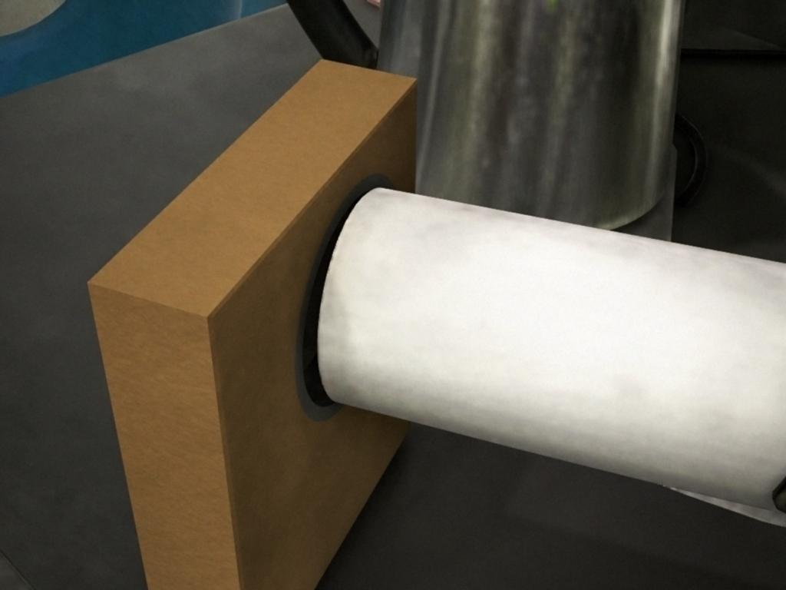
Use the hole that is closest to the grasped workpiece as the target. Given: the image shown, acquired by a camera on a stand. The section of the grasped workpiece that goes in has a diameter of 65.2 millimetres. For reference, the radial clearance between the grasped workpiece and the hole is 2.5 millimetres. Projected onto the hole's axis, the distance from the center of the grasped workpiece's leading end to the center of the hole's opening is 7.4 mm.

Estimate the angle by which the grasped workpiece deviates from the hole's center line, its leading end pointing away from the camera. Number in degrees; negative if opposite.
-1
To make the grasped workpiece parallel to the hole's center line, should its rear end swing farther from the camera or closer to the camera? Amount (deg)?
Closer, 1°
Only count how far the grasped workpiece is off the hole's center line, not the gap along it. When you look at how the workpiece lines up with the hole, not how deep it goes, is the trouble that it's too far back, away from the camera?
No
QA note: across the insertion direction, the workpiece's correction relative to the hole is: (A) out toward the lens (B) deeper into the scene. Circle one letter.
B
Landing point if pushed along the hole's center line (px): (336, 289)
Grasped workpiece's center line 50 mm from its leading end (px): (521, 329)
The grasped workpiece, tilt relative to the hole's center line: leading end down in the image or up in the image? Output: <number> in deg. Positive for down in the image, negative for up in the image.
+3
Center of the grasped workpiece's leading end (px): (359, 295)
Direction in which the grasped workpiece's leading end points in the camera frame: [-0.94, -0.20, 0.28]
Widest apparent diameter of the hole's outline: 224 px
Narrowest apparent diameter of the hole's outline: 76 px
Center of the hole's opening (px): (352, 298)
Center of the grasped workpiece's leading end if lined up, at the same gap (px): (374, 304)
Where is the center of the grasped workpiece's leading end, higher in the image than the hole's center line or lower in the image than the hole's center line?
Higher
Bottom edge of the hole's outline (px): (322, 407)
